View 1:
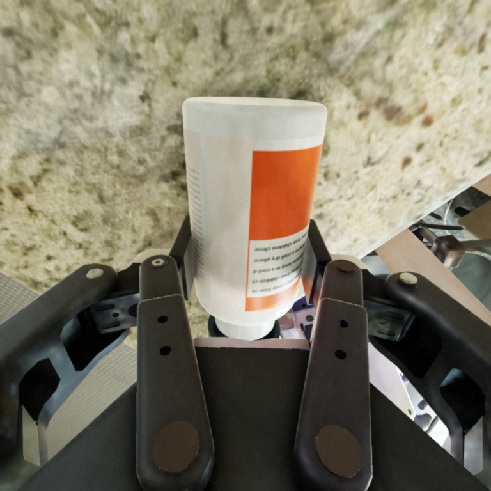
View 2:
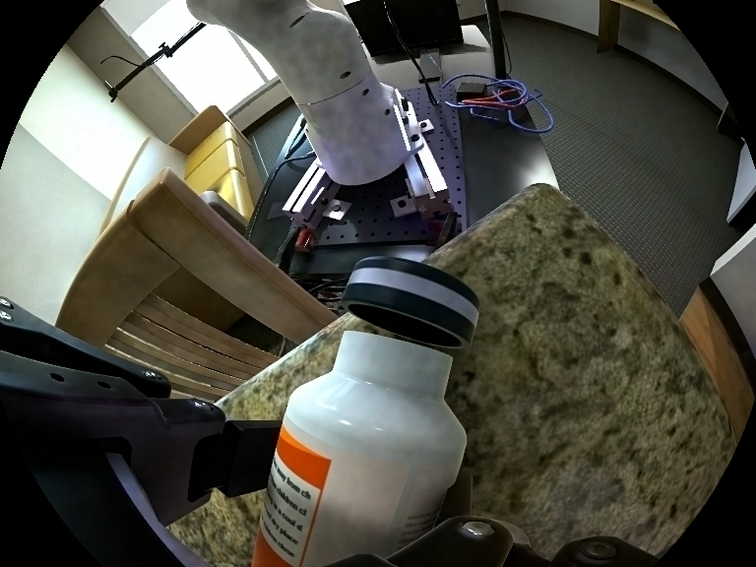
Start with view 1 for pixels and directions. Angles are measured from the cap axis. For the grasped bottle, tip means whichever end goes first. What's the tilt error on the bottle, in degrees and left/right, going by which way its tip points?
5° right
